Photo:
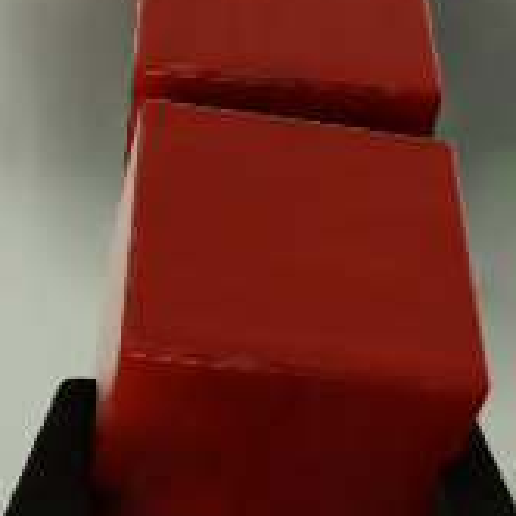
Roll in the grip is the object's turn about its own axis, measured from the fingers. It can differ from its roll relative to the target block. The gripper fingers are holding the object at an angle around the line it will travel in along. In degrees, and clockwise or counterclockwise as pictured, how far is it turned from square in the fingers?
10 degrees, clockwise
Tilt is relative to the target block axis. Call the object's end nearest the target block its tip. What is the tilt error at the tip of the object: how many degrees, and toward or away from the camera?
4° toward the camera
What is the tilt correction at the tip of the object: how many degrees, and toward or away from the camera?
4° away from the camera
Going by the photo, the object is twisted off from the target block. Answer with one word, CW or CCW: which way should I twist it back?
CCW
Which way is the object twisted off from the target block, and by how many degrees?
Clockwise, 4°
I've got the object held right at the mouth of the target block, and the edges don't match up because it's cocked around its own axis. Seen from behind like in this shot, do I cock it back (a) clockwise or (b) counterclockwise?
b
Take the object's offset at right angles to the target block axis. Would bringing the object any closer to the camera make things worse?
No
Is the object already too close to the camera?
No
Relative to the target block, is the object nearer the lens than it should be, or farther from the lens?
Farther
